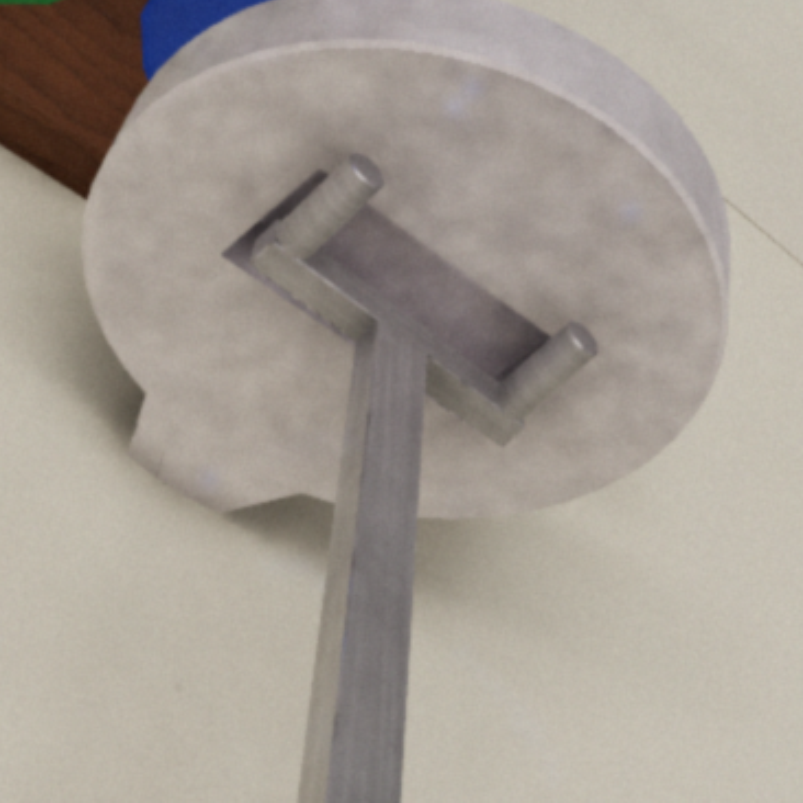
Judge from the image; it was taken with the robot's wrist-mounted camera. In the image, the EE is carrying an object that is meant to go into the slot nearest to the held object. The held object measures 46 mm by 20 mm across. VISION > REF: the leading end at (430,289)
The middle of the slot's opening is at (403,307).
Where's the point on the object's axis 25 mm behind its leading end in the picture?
(423,404)
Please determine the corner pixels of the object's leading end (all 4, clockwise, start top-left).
(254,240), (352,144), (598,336), (501,421)
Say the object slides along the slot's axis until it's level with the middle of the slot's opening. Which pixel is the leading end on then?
(437,261)
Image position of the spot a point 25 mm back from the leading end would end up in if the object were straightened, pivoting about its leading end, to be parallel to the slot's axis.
(394,429)
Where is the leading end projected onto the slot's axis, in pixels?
(396,335)
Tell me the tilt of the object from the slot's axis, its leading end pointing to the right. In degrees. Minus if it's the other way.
-6
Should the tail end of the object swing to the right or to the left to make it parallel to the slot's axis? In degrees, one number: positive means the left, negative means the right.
6
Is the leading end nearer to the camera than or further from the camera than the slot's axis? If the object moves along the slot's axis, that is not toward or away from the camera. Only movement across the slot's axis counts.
Nearer
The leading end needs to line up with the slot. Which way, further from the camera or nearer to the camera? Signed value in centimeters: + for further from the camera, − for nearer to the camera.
1.04
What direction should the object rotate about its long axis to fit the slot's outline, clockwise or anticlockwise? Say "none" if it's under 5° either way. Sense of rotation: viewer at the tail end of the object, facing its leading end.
none
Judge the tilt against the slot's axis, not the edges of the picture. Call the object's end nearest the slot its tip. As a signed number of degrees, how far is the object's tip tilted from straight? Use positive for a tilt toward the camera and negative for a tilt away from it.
-12°
